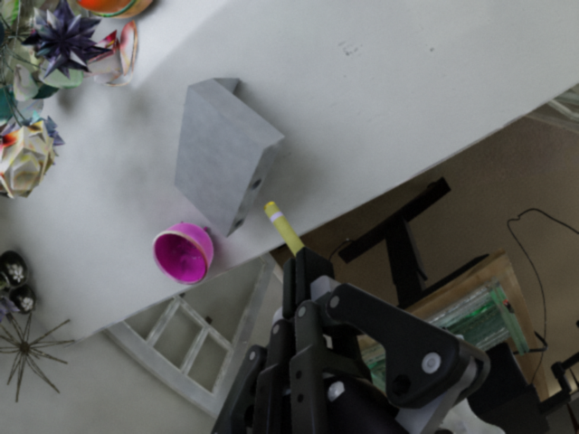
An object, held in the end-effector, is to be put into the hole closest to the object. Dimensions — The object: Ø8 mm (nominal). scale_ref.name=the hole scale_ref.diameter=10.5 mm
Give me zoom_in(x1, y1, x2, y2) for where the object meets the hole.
zoom_in(210, 160, 310, 260)
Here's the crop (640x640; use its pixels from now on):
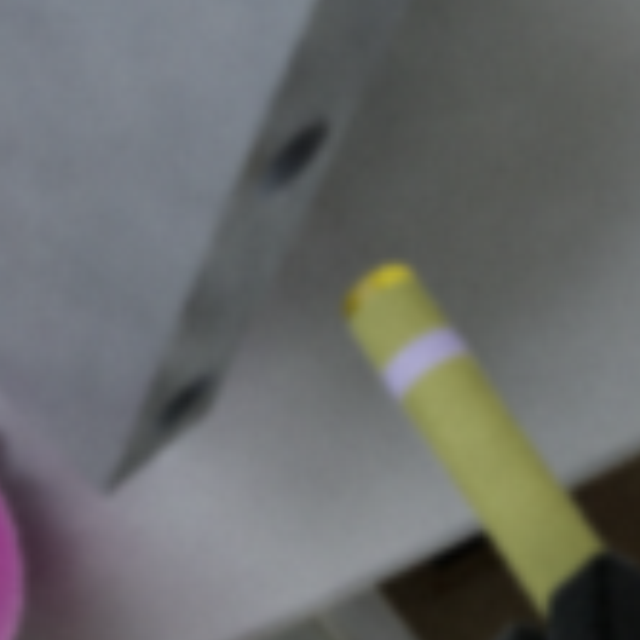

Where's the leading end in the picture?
(373, 288)

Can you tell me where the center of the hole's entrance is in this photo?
(292, 159)

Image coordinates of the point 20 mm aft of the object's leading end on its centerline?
(487, 456)

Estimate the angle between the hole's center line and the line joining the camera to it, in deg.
75

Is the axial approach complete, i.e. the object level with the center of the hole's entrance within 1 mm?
No

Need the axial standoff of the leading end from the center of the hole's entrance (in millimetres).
14.0

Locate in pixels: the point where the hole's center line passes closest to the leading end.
(398, 256)

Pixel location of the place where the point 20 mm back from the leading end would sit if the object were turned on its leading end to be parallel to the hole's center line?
(528, 431)

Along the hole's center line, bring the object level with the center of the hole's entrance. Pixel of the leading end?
(268, 191)

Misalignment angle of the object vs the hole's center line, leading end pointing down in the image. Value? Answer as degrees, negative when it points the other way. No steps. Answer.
-12

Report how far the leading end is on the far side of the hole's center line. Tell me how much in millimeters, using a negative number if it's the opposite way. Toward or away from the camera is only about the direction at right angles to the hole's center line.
1.5

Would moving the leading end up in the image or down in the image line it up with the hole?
Up

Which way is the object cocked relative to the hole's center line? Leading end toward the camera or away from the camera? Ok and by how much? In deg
12 deg away
